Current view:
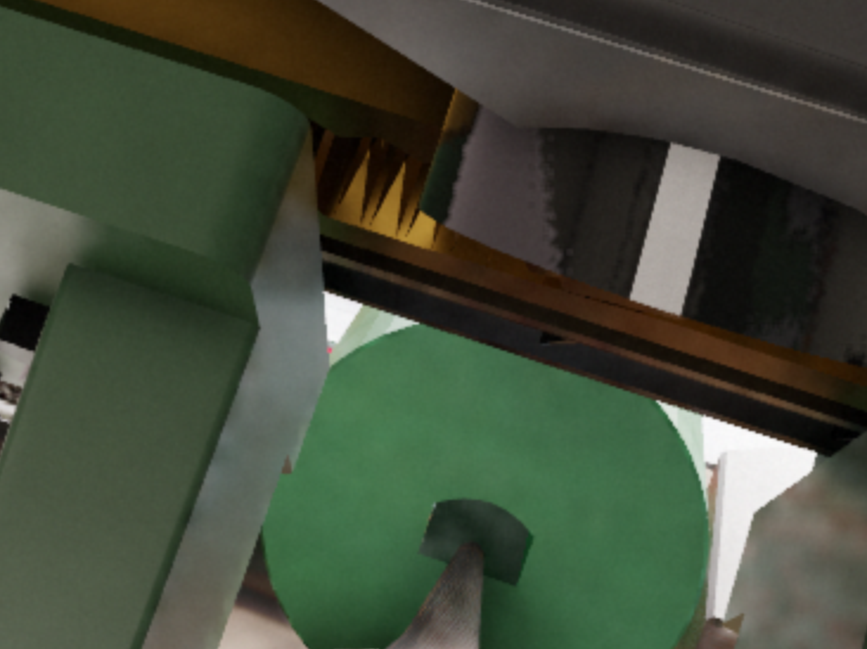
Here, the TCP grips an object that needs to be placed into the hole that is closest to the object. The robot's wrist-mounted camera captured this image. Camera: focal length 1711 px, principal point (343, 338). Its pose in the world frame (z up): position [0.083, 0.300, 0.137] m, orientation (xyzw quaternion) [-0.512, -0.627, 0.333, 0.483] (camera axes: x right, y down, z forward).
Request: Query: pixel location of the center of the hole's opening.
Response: (478, 536)
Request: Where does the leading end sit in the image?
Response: (472, 549)
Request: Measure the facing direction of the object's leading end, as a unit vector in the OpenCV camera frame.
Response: [0.19, -0.27, 0.95]
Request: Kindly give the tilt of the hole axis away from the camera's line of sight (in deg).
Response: 23°
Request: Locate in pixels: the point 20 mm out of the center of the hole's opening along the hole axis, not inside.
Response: (460, 599)
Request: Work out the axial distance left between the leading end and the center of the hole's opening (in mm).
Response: 1 mm
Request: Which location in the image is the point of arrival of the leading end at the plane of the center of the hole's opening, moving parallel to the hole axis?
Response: (472, 546)
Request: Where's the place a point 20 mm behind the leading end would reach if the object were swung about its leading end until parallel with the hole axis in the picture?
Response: (453, 613)
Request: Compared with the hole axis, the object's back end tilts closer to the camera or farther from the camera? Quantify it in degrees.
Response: 0°
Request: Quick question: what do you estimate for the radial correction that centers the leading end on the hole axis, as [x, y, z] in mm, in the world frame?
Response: [0.0, 0.2, 1.6]
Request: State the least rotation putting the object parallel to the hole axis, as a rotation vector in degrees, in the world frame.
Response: [0, 0, 0]
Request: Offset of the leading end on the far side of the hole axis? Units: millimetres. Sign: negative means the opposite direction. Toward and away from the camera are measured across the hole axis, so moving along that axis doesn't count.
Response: +2
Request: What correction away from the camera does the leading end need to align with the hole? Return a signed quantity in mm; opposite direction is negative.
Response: -2
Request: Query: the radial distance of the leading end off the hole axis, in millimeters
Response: 2 mm
